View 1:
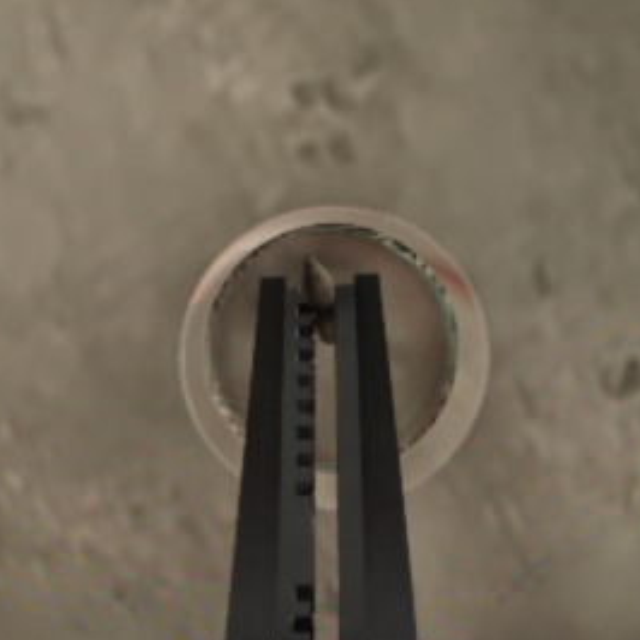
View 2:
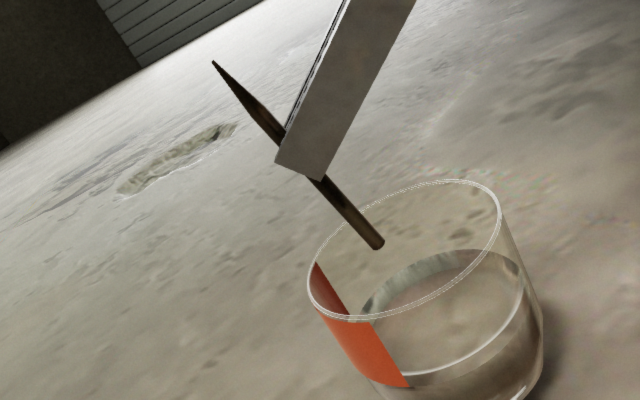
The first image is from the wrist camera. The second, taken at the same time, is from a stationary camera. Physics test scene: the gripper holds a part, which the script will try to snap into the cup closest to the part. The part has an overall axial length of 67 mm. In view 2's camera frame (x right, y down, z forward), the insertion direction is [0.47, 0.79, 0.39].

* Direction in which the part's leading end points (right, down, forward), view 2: [0.63, 0.68, 0.38]
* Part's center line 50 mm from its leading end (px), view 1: (316, 284)
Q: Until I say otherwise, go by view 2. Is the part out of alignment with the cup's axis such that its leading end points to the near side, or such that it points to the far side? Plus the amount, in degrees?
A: Far side, 1°
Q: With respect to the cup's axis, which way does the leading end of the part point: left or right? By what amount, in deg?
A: Right, 11°
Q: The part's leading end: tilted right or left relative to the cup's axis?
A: Right
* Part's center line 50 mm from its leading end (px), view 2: (260, 114)
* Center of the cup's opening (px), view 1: (334, 359)
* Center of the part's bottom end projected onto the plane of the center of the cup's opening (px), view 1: (330, 333)
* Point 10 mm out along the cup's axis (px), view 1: (336, 363)
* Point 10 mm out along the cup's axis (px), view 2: (381, 213)
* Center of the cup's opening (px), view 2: (397, 240)
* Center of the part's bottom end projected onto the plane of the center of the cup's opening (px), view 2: (381, 248)
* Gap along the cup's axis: 1.4 mm
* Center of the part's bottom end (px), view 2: (379, 245)
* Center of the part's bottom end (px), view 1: (331, 333)
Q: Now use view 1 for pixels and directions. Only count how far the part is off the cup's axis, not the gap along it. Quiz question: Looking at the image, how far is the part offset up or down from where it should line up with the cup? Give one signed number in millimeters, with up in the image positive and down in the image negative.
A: +4.9 mm
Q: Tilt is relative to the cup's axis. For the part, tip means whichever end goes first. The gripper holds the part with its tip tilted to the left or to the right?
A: The tip is tilted to the right.
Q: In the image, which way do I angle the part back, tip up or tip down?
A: Tip up
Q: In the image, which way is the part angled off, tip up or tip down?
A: Tip down
